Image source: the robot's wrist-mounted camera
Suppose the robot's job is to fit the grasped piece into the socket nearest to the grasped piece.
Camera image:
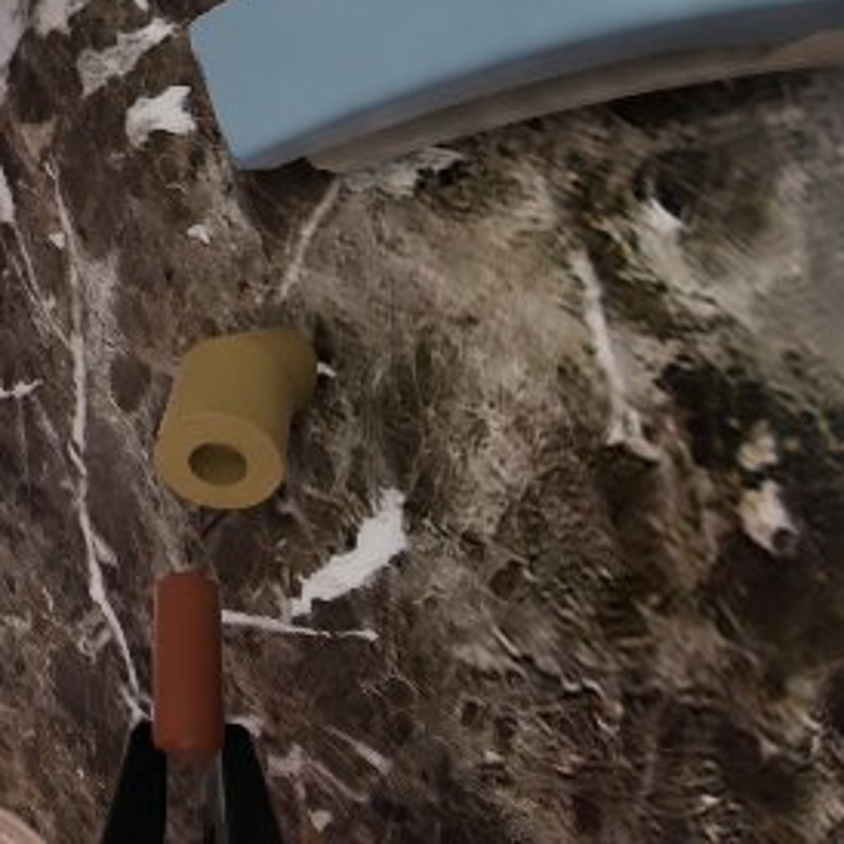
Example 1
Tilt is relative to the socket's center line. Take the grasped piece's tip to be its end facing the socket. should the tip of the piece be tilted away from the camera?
yes
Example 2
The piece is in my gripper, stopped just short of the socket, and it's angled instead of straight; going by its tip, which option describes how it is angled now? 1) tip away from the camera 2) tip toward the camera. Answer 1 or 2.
2
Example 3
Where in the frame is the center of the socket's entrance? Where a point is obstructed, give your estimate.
[217, 465]
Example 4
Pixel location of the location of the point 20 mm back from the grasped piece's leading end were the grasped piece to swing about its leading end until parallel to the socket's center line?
[164, 679]
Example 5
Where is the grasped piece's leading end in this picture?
[187, 584]
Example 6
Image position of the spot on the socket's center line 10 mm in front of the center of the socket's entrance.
[210, 498]
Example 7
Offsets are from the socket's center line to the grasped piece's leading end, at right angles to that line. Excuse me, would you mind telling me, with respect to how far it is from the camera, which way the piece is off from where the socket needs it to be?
Too near the camera
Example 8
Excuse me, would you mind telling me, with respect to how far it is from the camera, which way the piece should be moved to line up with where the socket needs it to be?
Farther from the camera
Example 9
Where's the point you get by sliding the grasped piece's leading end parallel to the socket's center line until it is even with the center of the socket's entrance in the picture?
[217, 451]
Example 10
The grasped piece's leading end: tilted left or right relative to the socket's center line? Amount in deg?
12° left
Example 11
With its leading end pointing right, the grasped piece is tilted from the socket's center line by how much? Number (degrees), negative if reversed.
-12
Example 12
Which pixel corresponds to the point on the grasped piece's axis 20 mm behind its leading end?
[188, 687]
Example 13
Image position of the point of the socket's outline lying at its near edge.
[222, 443]
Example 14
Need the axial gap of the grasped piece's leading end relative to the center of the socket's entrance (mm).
35.2
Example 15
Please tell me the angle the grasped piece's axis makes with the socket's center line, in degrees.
13
